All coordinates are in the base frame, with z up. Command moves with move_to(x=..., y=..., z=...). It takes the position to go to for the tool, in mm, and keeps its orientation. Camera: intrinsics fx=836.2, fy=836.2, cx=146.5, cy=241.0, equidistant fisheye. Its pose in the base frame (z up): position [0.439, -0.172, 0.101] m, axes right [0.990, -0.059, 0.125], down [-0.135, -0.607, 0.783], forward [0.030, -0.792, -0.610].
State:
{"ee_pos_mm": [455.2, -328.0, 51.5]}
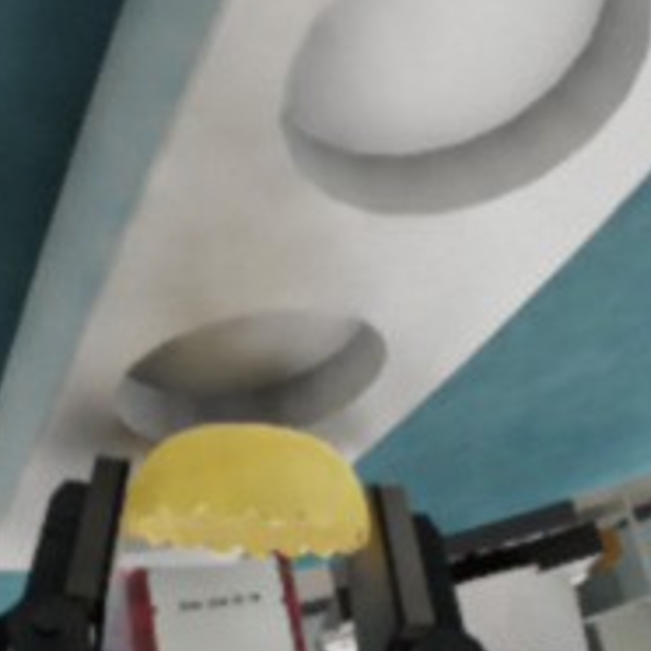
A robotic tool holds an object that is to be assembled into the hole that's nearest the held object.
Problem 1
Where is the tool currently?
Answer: [455.2, -328.0, 51.5]
